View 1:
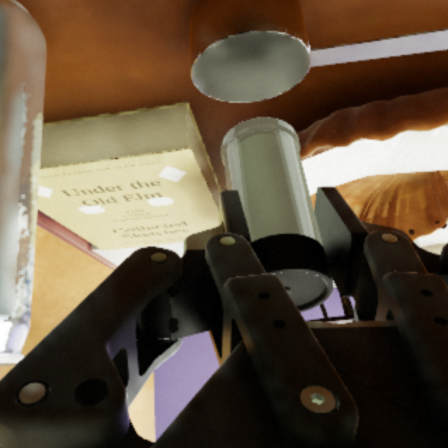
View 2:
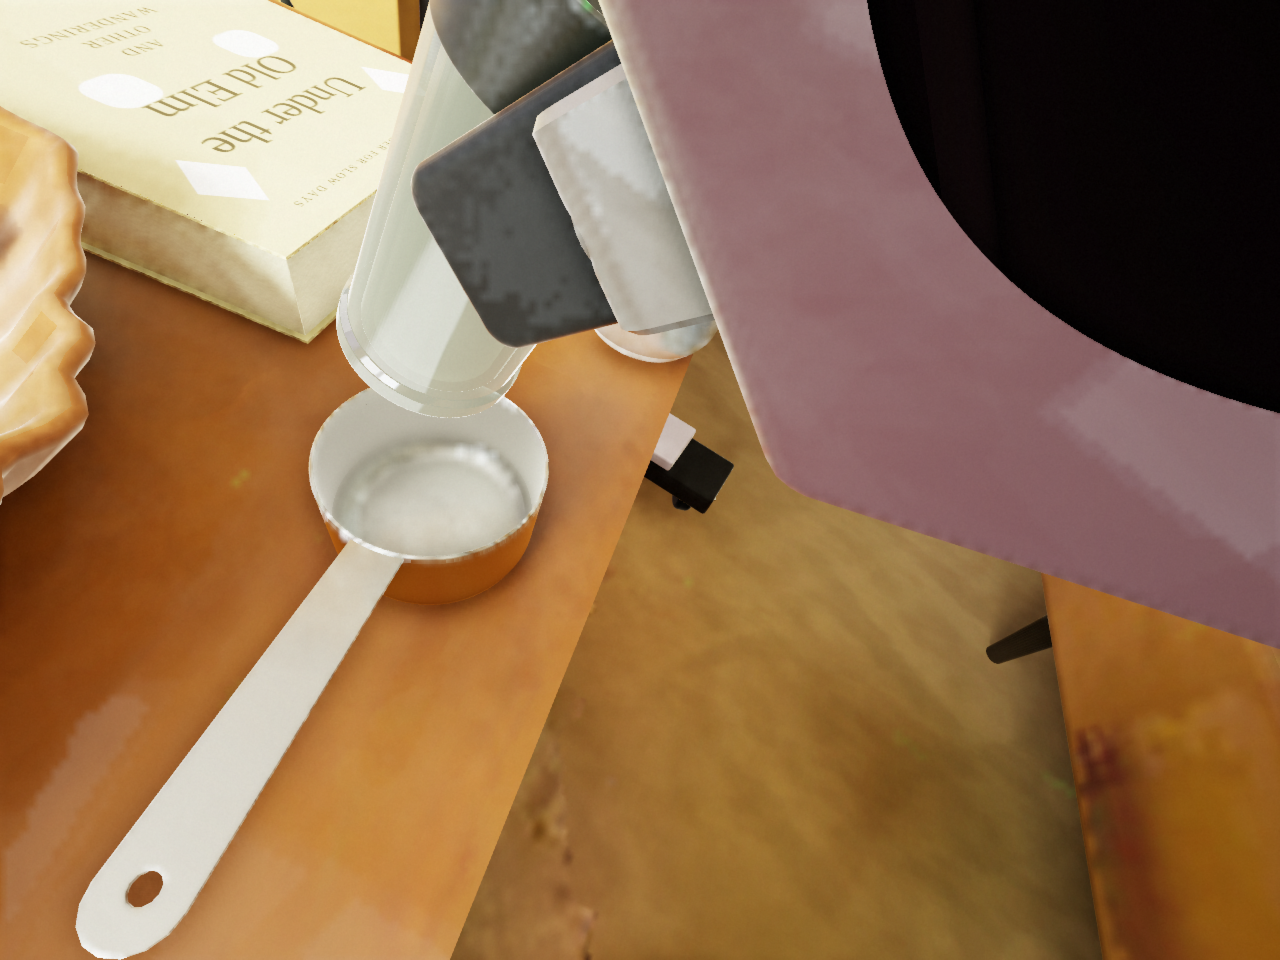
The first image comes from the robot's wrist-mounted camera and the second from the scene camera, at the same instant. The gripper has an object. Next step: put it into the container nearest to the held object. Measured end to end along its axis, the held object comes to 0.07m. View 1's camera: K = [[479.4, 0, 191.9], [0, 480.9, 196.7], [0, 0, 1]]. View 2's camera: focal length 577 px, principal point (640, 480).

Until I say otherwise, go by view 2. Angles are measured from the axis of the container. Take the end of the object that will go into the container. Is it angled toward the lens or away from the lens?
Away from the lens
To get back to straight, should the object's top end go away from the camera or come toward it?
Away
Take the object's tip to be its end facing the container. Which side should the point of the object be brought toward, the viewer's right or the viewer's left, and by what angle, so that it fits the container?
The viewer's right, 16°
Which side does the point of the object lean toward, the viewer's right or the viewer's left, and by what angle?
The viewer's left, 16°
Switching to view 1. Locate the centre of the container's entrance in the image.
(250, 70)
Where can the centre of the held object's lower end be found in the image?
(259, 146)
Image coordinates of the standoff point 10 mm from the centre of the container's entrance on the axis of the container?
(252, 89)
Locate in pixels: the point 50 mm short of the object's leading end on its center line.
(276, 244)
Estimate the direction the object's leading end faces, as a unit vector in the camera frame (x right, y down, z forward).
[-0.03, -0.76, 0.65]
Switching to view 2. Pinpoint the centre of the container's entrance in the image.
(436, 458)
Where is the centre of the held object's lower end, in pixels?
(432, 340)
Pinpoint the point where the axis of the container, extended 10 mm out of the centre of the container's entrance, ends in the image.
(435, 432)
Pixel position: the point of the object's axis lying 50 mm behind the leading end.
(544, 122)
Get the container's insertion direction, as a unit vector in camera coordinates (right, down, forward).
[-0.27, 0.56, 0.79]
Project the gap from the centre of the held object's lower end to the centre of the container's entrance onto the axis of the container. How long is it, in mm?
38 mm
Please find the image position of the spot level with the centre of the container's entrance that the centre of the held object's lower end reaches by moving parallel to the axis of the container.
(435, 457)
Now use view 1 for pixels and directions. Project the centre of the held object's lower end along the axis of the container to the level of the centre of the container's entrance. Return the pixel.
(250, 71)
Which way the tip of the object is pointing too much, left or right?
It points too much to the left.
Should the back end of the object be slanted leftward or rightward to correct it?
It should be slanted leftward.
